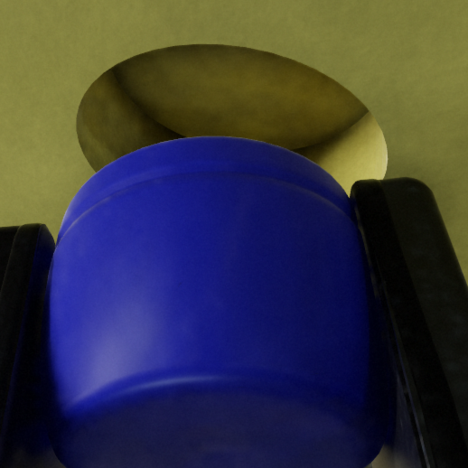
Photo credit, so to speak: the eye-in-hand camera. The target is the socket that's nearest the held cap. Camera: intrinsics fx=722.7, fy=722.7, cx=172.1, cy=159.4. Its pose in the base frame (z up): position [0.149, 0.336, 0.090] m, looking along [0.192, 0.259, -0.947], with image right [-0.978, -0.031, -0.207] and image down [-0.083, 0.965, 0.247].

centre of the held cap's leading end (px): (208, 228)
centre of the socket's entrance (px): (226, 156)
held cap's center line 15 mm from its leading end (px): (213, 362)
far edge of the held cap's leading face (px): (197, 304)
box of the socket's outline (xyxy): [76, 43, 387, 237]
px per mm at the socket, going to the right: 9.0
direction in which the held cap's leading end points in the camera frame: [0.00, -0.73, 0.68]
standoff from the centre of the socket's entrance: 10 mm
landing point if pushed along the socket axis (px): (221, 154)
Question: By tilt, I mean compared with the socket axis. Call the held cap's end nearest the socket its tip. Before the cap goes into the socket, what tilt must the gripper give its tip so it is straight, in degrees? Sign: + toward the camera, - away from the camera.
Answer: +7°
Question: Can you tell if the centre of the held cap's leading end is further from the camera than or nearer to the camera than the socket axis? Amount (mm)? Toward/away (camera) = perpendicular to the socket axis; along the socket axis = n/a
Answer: 0 mm
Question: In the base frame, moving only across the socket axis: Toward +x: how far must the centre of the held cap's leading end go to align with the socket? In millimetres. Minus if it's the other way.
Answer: -1
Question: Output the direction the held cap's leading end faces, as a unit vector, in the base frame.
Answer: [0.19, -0.53, -0.82]
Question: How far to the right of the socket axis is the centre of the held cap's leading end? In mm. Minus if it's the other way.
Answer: -1
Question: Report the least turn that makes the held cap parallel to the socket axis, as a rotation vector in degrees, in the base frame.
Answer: [-6, 9, -7]
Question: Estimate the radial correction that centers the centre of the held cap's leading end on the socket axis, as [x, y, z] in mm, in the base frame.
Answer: [-0.6, 0.2, -0.1]
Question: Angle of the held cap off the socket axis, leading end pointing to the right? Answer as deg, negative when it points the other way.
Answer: -10
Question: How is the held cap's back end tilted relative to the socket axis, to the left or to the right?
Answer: right
